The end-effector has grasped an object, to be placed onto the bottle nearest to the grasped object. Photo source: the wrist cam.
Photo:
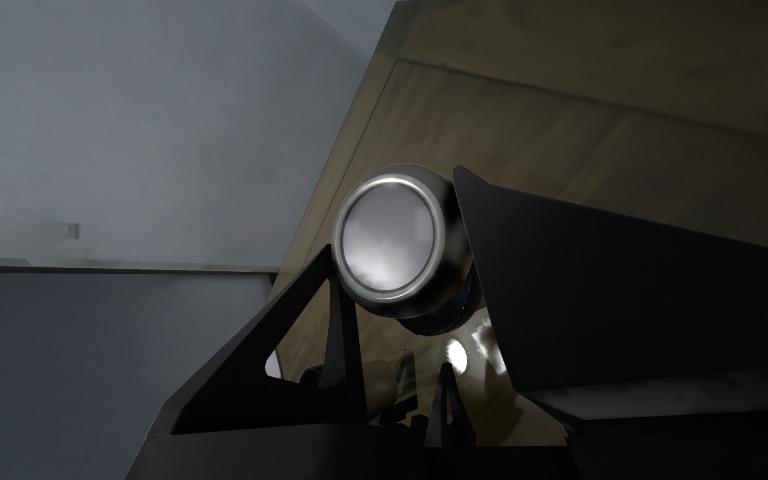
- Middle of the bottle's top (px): (418, 275)
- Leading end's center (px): (397, 240)
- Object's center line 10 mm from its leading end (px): (385, 237)
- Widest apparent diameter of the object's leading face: 151 px
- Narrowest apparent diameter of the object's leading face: 133 px
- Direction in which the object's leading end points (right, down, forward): [0.52, 0.12, 0.84]
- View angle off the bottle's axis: 38°
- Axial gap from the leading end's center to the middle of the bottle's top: 23.9 mm
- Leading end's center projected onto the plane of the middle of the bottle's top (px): (430, 245)
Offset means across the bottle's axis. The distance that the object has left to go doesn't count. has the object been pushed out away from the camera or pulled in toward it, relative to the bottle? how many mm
pulled in toward the camera, 6.4 mm
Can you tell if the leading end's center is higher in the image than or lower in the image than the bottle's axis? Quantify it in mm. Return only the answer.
15.2 mm higher
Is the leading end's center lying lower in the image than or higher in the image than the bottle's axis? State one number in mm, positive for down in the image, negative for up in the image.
-15.2
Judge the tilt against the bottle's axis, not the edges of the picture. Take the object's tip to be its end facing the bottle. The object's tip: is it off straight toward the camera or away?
Away, by 15°.
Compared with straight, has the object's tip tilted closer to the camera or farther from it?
Farther from the camera.
